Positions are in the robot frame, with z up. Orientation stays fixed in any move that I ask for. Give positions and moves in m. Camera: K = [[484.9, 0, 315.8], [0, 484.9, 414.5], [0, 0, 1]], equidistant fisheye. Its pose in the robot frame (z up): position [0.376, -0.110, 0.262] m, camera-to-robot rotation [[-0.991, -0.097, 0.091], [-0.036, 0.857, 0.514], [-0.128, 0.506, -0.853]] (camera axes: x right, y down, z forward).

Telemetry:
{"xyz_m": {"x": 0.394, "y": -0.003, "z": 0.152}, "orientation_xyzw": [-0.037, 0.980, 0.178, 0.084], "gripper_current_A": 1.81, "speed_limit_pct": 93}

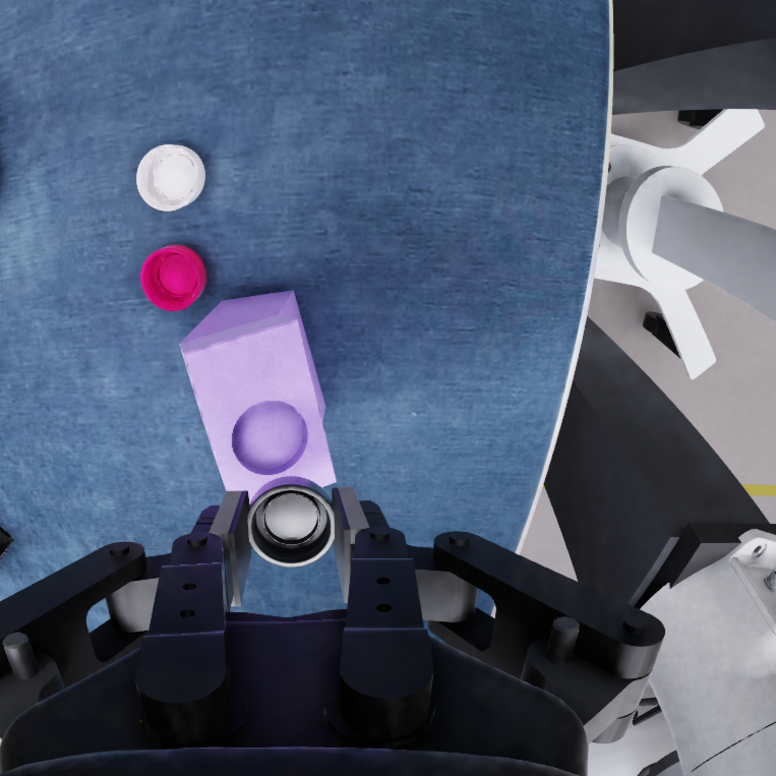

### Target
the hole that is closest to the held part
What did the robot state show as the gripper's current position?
{"x": 0.394, "y": -0.003, "z": 0.152}

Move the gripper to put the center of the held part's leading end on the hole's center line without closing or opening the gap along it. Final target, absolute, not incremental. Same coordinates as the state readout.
{"x": 0.395, "y": -0.020, "z": 0.147}

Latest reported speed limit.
93%
